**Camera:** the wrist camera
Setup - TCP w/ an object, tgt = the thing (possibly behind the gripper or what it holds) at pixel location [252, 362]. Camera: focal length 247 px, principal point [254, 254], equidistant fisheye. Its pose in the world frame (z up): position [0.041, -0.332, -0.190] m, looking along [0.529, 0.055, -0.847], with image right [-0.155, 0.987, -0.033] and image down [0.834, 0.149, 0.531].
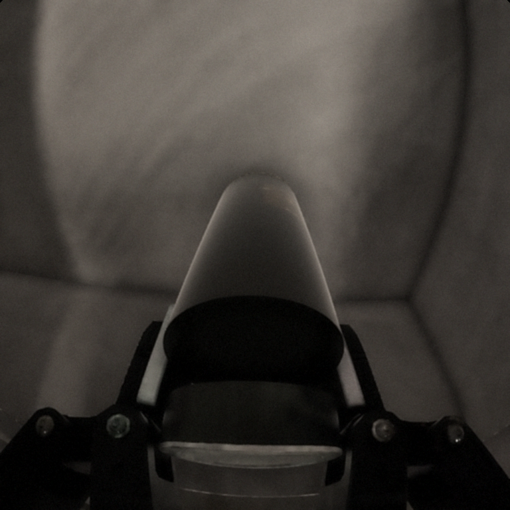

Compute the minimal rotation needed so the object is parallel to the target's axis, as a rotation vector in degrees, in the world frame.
[1, -4, 0]

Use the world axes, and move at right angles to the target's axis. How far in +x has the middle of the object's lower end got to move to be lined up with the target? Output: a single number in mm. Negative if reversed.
-12.6

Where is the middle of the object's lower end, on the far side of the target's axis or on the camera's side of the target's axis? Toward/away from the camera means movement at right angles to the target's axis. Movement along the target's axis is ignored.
Far side

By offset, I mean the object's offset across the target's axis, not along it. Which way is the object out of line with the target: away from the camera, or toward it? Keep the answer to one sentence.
It is out of line away from the camera.

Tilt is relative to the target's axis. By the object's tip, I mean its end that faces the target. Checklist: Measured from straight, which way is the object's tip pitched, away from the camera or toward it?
The tip is pitched 4° toward the camera.

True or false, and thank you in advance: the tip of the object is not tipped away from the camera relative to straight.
True

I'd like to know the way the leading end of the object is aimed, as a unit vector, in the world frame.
[-0.07, -0.02, -1.00]

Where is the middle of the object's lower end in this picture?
[250, 413]

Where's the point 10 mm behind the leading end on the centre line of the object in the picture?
[249, 451]

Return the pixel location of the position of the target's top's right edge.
[340, 362]

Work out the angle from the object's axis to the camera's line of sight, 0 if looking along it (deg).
73°

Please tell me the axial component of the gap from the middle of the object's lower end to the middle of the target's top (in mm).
7.4 mm

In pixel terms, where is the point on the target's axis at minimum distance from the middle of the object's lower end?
[250, 391]
